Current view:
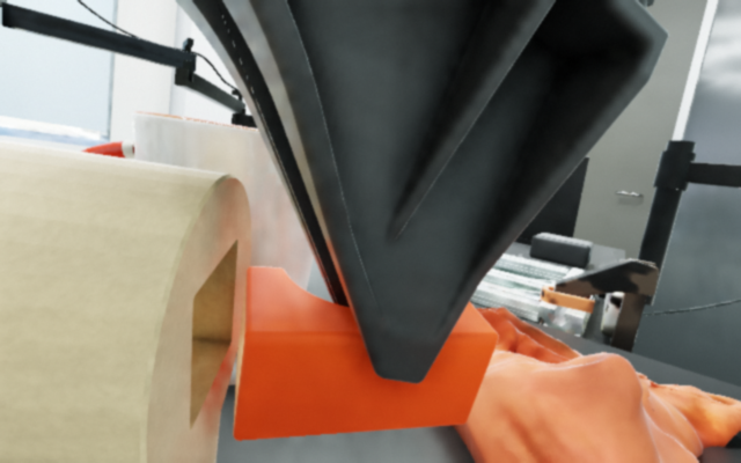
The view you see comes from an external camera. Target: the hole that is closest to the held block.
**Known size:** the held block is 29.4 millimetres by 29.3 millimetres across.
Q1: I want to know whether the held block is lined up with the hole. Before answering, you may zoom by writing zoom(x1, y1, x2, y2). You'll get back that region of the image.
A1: zoom(120, 13, 570, 463)
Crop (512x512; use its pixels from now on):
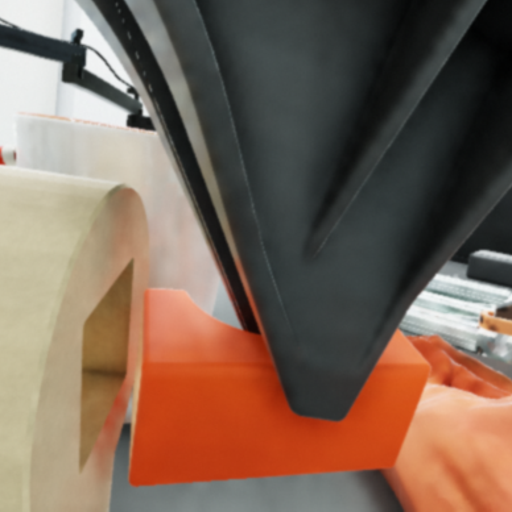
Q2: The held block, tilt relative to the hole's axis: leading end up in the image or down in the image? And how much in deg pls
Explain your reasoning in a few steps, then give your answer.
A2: Leading end at (136, 379)
50 mm back along its center line: (349, 379)
If it were straight, that would be at (365, 403)
The difference has a component of 22.6 px up in the image
At about 4.44 px/mm, that's 22.6 / 4.44 = 5.1 mm
Its back end leans asin(5.1 / 50) = 6° that way, so its leading end points down in the image
=> Down, 6 deg
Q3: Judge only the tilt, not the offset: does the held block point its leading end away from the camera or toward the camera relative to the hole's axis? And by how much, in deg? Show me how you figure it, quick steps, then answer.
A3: If it were straight, the held block would be seen about 81° from end-on
It's seen about 92° from end-on
Its back end leans 92 - 81 = 11° away from the camera, so its leading end points toward the camera
=> Toward, 11 deg
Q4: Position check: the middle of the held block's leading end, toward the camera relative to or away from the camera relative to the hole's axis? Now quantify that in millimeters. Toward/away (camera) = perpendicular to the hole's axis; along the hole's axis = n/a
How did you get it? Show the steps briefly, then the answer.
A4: Leading end at (136, 379), hole at (109, 355)
Gap along the axis ≈ 4.7 mm
Pushed straight in, it lands at (113, 377)
Its miss has a component of 8.6 px away from the camera
Scale that way ≈ 1.11 px/mm
Offset = 8.6 / 1.11 = 7.7 mm
=> Away, 7.7 mm
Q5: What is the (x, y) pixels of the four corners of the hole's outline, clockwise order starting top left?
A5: (134, 255), (126, 374), (78, 478), (82, 324)
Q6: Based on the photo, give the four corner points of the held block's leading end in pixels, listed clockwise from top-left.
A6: (144, 285), (142, 364), (127, 490), (132, 389)
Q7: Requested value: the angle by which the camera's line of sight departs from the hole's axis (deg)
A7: 77 deg
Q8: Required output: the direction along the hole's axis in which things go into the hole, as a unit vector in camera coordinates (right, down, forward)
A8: [-0.98, -0.14, -0.11]
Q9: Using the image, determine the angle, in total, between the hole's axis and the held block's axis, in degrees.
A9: 13 deg
